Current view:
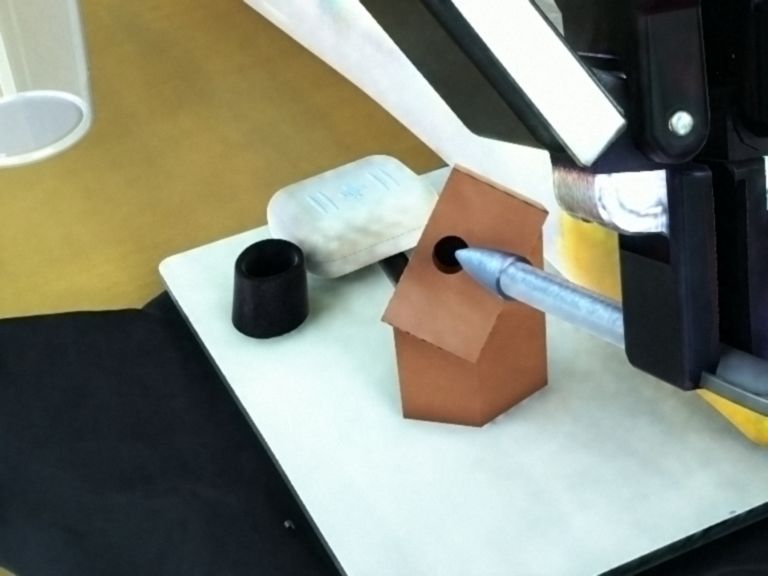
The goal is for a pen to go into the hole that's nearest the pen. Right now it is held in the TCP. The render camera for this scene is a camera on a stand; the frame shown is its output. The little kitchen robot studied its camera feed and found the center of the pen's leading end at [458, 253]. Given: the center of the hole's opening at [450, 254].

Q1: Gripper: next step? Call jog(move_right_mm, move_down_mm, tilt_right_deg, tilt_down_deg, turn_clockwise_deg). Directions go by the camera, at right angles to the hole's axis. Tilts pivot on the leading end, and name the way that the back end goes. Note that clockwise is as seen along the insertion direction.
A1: jog(-1.8, 0.4, -25, -5, 0)
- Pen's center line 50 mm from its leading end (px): [561, 298]
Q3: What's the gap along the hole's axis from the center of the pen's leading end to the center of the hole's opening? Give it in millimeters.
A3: Hard to tell from nearly end-on: probably 0 to 32 mm. A look from the side would help.
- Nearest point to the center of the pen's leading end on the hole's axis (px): [450, 255]
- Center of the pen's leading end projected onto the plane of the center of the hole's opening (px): [458, 253]
